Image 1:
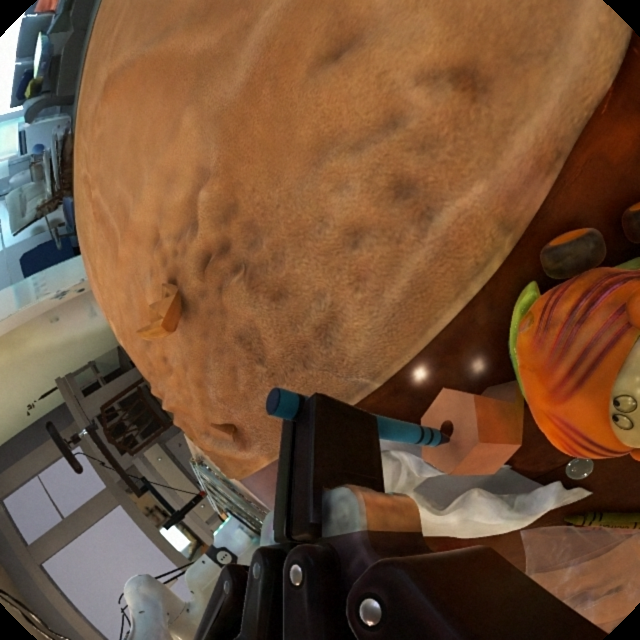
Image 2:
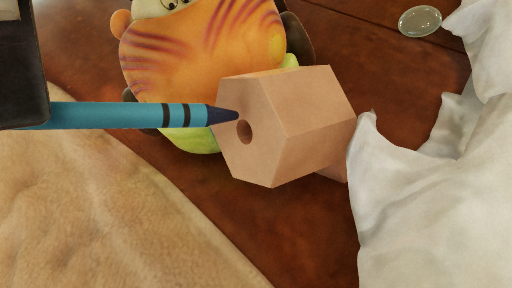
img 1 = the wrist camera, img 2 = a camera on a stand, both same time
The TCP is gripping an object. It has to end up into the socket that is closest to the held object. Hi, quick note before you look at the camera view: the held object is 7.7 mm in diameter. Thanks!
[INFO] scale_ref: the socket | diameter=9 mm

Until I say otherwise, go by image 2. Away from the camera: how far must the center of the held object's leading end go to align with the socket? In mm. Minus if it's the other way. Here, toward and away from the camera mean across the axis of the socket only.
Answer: 1.9
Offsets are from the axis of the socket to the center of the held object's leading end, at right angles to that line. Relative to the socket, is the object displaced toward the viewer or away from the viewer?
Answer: Toward the viewer
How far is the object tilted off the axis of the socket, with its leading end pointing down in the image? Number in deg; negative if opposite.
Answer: 12.2
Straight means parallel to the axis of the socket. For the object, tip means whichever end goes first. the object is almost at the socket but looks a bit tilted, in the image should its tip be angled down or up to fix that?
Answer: its tip should be angled up.
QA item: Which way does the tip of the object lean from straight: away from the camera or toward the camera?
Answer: The tip leans 9.1° toward the camera.
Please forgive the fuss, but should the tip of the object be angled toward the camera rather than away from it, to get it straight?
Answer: No
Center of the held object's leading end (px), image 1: [448, 439]
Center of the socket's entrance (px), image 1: [446, 429]
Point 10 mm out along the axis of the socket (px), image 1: [430, 427]
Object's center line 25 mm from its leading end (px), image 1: [415, 434]
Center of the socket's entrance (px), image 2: [244, 132]
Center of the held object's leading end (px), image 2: [238, 115]
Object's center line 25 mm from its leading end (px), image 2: [164, 115]
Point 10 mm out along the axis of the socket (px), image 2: [220, 138]
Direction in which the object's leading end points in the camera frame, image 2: [0.88, -0.03, 0.47]
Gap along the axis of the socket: 2.2 mm
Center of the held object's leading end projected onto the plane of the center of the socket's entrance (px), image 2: [243, 114]
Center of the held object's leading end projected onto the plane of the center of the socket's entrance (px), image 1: [451, 440]
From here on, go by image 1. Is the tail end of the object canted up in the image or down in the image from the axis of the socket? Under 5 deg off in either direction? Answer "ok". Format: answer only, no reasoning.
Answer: ok
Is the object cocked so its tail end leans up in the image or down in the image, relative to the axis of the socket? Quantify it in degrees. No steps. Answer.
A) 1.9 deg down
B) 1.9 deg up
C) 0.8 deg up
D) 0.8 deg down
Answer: B
